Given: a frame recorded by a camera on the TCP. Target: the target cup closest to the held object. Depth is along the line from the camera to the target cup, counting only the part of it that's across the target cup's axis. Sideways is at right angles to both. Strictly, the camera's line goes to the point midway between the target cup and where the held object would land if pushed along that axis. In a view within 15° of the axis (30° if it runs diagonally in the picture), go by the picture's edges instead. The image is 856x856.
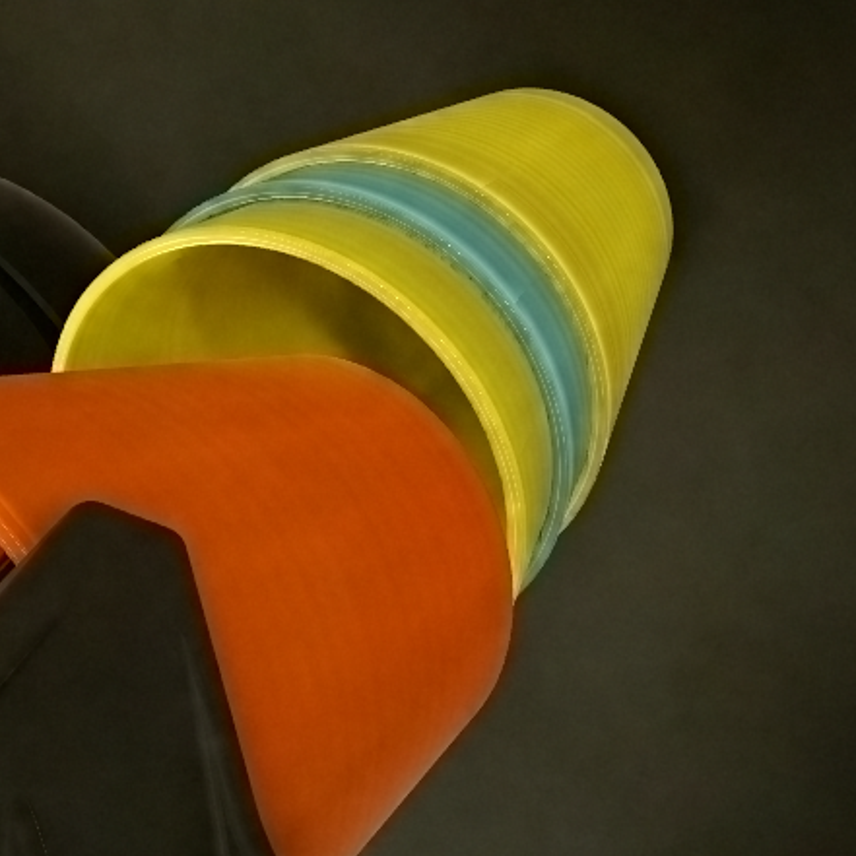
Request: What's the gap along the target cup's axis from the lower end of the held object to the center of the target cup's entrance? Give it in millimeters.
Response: 12 mm
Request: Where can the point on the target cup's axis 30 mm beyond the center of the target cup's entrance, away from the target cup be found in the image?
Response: (159, 581)
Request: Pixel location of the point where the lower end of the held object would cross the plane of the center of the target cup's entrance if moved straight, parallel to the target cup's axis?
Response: (372, 511)
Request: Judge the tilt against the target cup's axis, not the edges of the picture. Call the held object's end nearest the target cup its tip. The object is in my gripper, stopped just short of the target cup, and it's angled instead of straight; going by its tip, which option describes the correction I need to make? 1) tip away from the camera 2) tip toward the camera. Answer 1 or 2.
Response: 2
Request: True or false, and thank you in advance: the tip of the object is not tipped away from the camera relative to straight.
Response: False
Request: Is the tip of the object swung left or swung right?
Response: It's swung right.
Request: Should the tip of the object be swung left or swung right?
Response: It should be swung left.
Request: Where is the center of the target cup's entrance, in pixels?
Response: (266, 478)
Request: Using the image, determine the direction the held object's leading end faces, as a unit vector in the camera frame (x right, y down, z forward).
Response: [0.65, -0.12, 0.75]
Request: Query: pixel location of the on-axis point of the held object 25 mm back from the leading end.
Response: (222, 608)
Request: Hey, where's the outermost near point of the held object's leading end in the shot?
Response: (460, 433)
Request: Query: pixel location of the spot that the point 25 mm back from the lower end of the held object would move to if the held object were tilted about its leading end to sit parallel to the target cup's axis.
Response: (249, 650)
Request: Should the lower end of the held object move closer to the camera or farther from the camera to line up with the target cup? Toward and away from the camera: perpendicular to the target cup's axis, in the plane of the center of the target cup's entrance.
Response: Farther
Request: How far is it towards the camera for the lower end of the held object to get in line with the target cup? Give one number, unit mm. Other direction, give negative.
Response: -10
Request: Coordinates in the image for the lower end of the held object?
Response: (337, 551)
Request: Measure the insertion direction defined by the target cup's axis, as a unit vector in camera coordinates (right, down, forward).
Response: [0.52, -0.32, 0.79]
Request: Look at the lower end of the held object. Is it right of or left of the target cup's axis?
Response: Right
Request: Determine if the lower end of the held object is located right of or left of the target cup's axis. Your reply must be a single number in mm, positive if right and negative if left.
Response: 14
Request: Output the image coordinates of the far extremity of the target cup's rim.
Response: (147, 607)
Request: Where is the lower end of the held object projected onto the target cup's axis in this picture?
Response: (228, 515)
